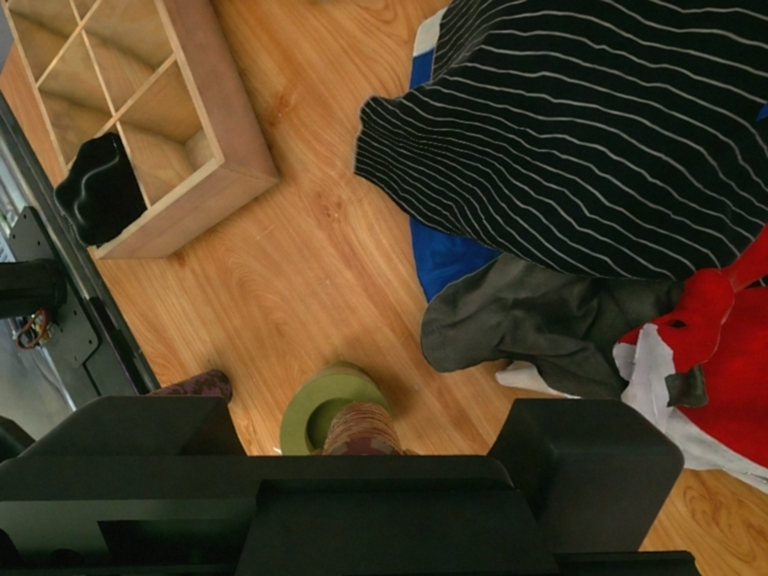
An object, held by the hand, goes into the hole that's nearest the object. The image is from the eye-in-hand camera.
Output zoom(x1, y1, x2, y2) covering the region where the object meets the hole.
zoom(300, 330, 500, 530)
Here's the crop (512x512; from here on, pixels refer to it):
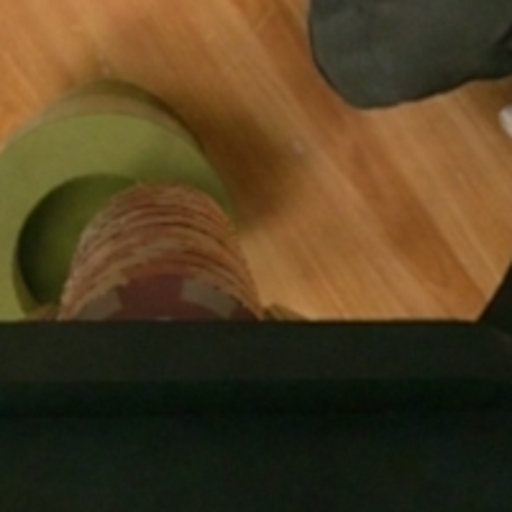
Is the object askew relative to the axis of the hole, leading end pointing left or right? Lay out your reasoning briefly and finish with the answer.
Leading end at (158, 268)
30 mm back along its center line: (159, 318)
If it were straight, that would be at (171, 319)
The difference has a component of 11.5 px left
At about 5.12 px/mm, that's 11.5 / 5.12 = 2.2 mm
Its rear end leans asin(2.2 / 30) = 4° that way, so its leading end points right
Answer: right
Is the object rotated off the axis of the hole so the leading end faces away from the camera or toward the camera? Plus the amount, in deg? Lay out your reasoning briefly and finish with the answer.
If it were straight, the object would be seen about 19° from end-on
It's seen about 17° from end-on
Its rear end leans 19 - 17 = 2° toward the camera, so its leading end points away from the camera
Answer: away, 2 degrees
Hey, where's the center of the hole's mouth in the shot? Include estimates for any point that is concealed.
(97, 260)
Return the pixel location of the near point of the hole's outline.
(86, 173)
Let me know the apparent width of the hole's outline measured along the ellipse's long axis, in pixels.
182 px
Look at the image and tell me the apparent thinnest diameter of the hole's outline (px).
166 px
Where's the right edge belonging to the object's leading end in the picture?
(240, 252)
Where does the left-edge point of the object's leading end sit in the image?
(75, 284)
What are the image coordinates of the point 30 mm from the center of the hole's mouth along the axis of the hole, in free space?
(98, 308)
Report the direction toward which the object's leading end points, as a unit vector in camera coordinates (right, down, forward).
[-0.08, 0.15, 0.99]
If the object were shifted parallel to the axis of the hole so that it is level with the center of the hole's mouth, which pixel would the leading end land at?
(155, 255)
